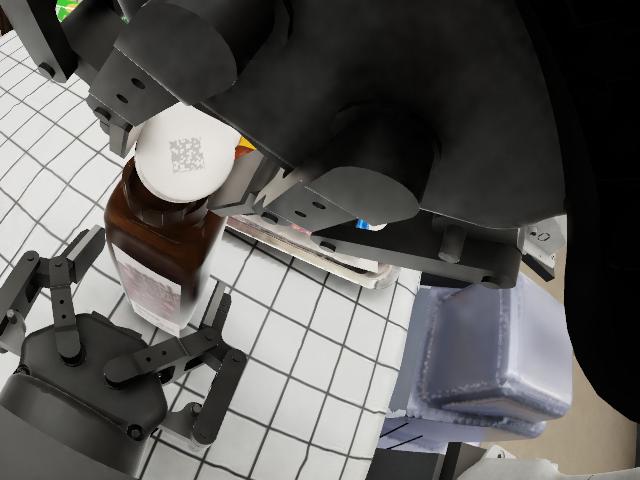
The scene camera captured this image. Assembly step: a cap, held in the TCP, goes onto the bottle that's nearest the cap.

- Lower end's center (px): (181, 154)
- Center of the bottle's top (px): (162, 180)
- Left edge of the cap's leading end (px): (134, 150)
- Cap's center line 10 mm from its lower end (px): (186, 150)
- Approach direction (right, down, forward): [-0.41, 0.44, 0.80]
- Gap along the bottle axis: 12.0 mm
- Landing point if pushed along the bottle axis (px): (179, 172)
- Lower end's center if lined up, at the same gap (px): (163, 162)

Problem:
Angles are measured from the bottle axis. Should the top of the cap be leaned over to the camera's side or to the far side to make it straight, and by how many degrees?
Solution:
To the far side, 31 degrees.

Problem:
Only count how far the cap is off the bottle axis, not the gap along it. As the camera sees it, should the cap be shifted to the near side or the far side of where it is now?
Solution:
the near side

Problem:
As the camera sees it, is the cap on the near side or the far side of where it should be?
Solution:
the far side

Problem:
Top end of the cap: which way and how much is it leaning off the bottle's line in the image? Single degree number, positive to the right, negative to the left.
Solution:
7°
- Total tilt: 32 degrees
